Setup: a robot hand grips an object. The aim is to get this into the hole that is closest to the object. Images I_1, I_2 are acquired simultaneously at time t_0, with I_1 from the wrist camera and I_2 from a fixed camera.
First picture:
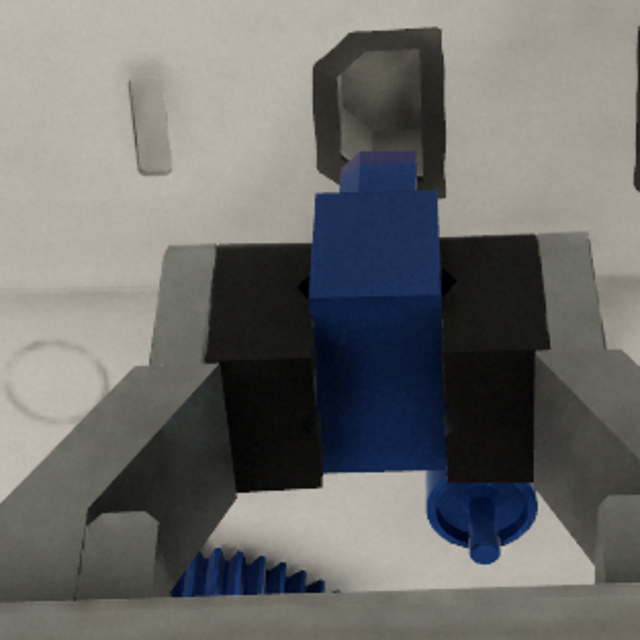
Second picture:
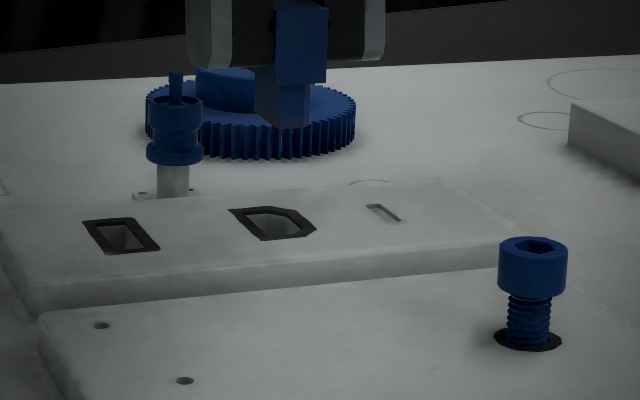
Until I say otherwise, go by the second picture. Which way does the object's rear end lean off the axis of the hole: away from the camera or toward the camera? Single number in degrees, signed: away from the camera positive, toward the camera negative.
+0.6

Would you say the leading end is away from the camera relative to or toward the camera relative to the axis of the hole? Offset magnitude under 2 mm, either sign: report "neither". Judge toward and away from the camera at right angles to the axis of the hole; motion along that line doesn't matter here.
Toward

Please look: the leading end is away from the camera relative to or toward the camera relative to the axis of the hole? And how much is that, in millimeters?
3.3 mm toward

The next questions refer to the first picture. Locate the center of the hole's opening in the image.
(380, 117)

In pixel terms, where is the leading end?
(380, 217)

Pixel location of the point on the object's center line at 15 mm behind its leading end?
(379, 306)

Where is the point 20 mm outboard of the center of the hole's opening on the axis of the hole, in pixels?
(379, 214)

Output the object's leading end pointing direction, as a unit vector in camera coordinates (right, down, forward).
[0.00, -0.46, 0.89]

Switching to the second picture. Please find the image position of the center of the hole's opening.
(274, 222)

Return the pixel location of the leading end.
(282, 119)

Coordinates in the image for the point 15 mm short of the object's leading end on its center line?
(284, 53)

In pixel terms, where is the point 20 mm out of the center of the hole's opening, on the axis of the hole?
(277, 138)

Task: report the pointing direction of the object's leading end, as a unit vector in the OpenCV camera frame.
[-0.03, 0.96, 0.29]

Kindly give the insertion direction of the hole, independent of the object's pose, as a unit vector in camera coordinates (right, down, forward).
[-0.04, 0.95, 0.30]

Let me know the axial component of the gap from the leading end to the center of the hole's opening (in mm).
25.4

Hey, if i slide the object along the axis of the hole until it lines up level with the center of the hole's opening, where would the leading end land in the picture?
(279, 226)

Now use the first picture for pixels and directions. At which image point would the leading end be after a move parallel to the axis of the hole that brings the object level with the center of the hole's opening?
(380, 92)
